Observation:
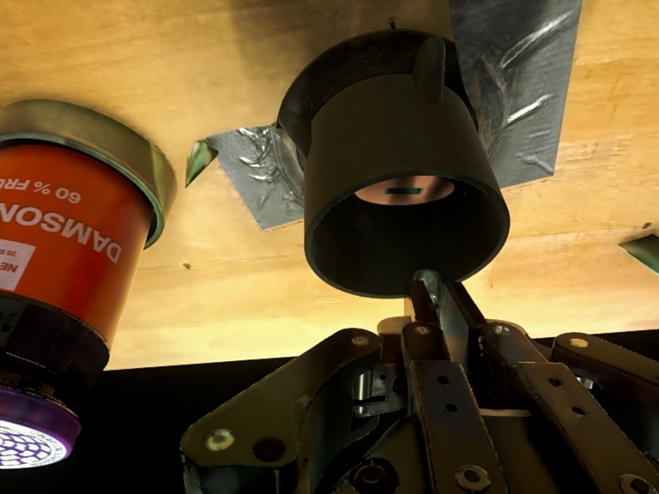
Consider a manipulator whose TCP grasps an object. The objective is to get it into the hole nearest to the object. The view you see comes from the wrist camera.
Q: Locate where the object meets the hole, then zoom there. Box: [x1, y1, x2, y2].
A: [360, 150, 510, 300]
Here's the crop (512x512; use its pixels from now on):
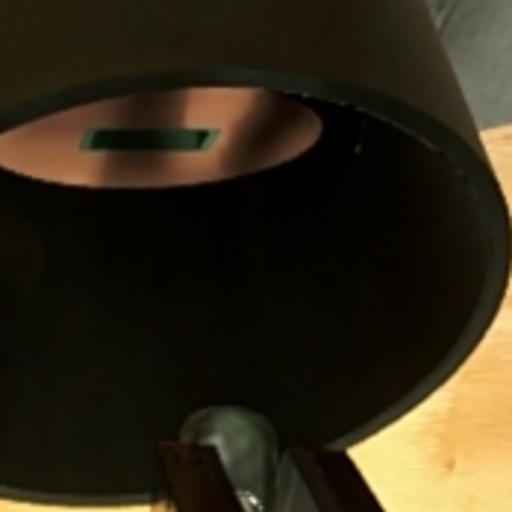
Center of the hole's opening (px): (148, 140)
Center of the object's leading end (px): (227, 409)
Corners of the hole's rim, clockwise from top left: (95, 129), (211, 129), (199, 150), (87, 149)
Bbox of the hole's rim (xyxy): [87, 129, 211, 150]
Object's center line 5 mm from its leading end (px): (228, 452)
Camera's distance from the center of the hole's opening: 18.8 cm
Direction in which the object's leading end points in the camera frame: [0.02, -0.98, 0.20]
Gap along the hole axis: 34 mm
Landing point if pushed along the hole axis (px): (217, 128)
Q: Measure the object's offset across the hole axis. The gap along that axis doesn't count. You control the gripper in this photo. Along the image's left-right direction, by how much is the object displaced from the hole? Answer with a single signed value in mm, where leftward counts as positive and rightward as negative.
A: -8 mm
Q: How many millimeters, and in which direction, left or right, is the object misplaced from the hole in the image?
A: 8 mm, right
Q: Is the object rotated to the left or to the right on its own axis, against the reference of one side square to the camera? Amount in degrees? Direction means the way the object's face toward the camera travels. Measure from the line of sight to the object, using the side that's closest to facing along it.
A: Right, 34°
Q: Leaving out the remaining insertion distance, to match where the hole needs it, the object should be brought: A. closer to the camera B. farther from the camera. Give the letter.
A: B
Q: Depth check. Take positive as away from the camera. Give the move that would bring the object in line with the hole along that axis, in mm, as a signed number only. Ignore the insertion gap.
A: +3
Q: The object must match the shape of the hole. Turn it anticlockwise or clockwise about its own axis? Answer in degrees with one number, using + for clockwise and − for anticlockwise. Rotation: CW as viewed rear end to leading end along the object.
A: -22
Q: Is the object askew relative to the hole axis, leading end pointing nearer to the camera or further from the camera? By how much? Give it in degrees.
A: 0°
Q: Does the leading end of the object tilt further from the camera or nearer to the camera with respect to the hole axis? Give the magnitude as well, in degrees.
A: 0°
